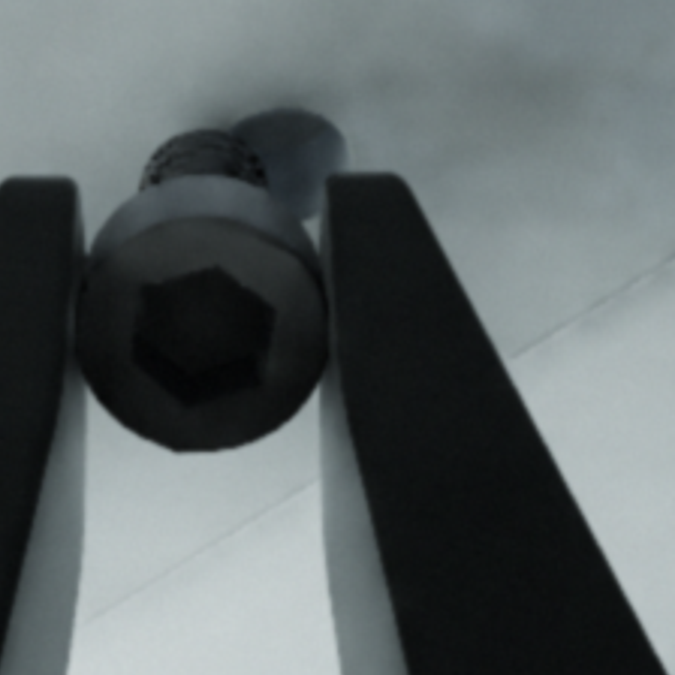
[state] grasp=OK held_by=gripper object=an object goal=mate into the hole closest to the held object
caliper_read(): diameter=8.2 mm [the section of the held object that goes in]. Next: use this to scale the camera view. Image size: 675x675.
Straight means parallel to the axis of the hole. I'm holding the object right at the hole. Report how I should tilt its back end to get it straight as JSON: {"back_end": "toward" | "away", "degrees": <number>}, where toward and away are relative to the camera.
{"back_end": "away", "degrees": 18}

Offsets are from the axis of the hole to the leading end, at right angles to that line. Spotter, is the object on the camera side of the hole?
Yes

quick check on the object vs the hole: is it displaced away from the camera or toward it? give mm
toward the camera, 0.6 mm

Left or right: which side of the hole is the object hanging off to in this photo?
left

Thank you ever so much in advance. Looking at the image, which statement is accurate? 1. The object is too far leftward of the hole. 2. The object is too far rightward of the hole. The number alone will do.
1
